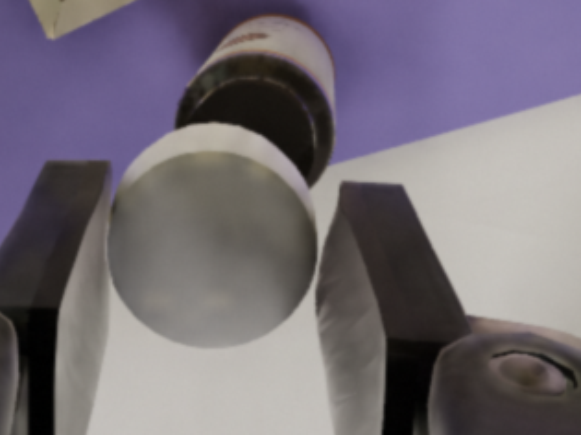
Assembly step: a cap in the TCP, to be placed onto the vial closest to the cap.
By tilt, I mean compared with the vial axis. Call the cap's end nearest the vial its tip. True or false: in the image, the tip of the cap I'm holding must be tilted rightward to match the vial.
True

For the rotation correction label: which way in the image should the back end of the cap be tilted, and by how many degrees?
Left, 4.9°

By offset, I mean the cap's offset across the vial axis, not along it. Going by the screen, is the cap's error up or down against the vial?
The error is down on the screen.

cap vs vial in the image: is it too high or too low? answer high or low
low

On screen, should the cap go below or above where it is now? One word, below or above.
above

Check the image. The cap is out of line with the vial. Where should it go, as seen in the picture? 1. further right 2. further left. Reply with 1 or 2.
1

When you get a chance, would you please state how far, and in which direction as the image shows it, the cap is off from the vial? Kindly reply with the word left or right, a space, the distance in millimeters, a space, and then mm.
left 2 mm
